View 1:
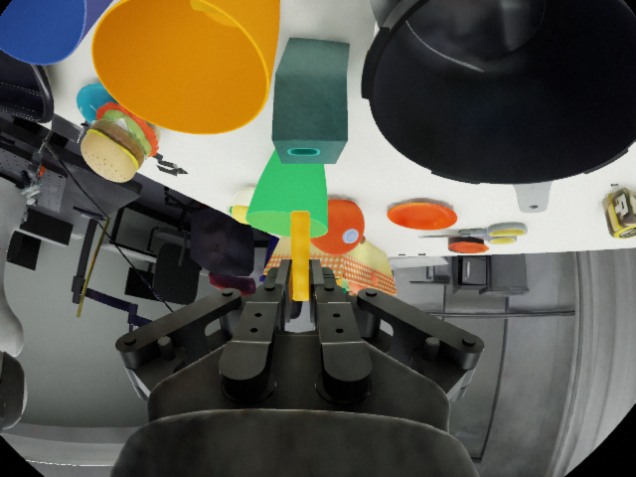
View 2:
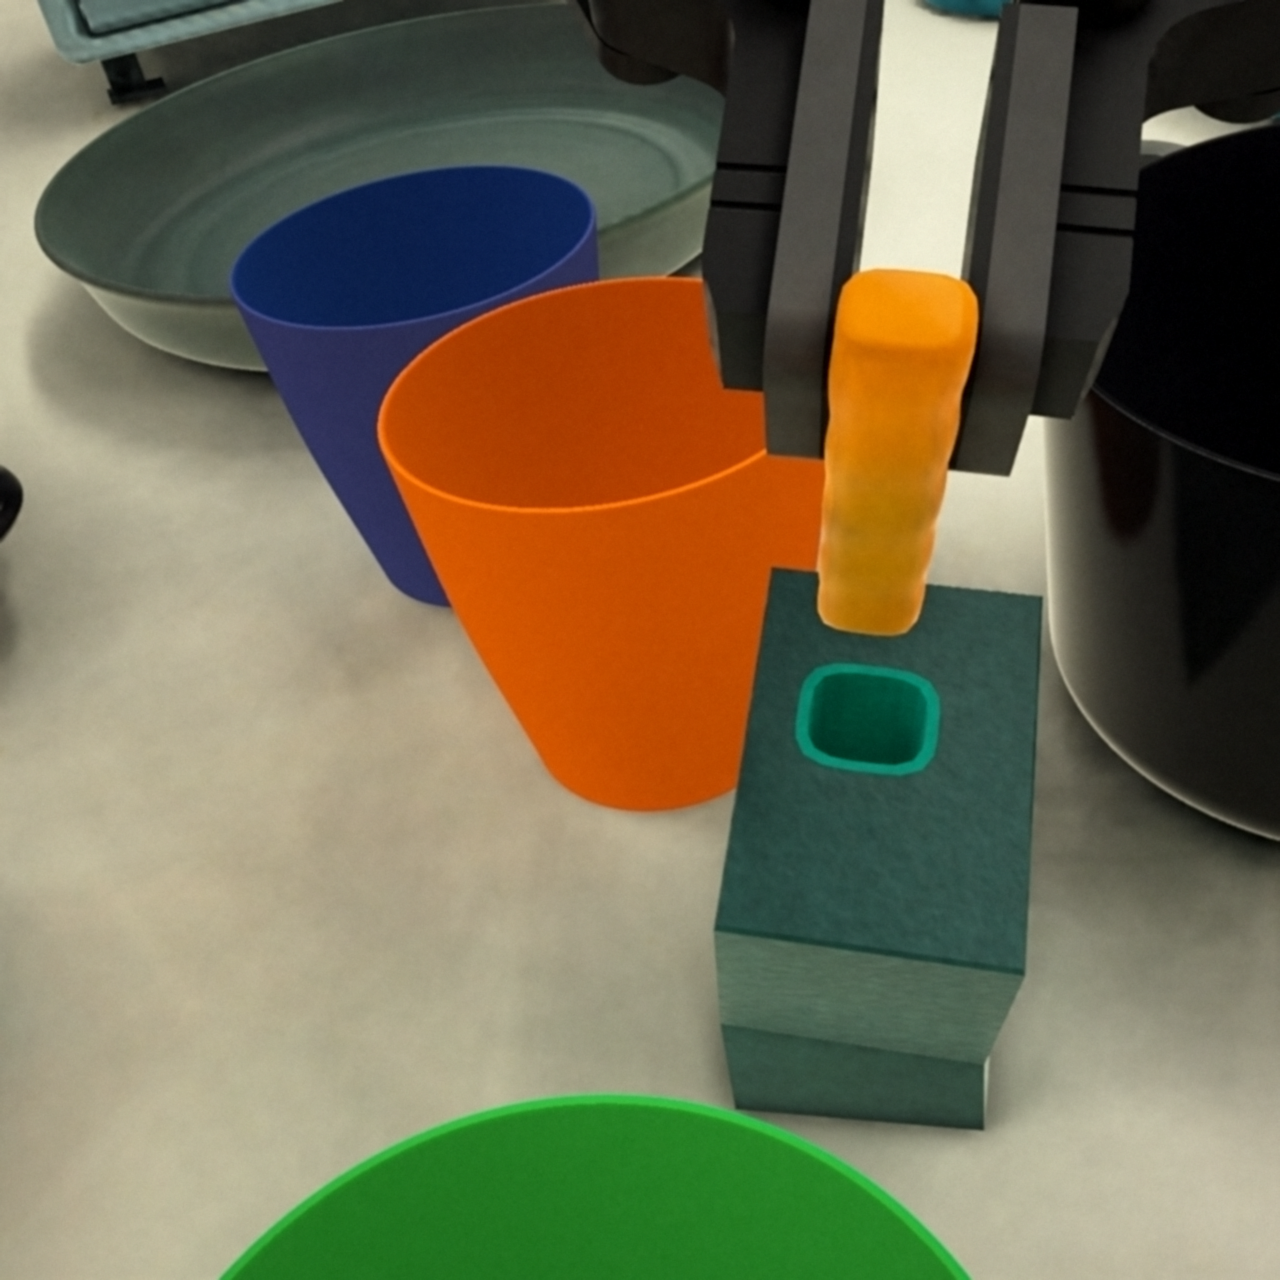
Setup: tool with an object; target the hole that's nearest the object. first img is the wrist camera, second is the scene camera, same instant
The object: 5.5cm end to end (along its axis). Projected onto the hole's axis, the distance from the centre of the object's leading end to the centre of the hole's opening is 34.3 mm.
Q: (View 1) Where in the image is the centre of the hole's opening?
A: (303, 152)
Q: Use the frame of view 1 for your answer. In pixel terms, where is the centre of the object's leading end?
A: (300, 211)
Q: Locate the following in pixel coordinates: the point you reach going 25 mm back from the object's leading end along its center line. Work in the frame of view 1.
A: (300, 253)
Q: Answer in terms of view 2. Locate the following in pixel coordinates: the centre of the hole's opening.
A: (867, 717)
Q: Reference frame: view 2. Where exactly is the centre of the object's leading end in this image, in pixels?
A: (868, 601)
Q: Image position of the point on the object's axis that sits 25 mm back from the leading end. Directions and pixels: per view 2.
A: (881, 492)
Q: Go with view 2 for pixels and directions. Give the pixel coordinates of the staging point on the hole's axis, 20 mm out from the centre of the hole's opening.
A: (877, 639)
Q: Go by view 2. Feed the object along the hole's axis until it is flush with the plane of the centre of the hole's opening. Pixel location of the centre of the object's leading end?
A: (851, 742)
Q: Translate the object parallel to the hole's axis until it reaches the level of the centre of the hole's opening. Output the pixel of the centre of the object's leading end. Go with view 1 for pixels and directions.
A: (301, 153)
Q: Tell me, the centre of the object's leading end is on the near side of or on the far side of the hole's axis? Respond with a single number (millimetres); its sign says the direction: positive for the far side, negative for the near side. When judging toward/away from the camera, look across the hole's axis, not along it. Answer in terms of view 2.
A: -4
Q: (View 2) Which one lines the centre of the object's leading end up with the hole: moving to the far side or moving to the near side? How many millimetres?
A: far side, 4 mm
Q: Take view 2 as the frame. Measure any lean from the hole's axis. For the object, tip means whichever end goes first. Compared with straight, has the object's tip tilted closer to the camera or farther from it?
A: Farther from the camera.
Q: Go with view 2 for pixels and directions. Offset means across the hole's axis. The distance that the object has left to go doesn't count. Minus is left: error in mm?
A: -2 mm
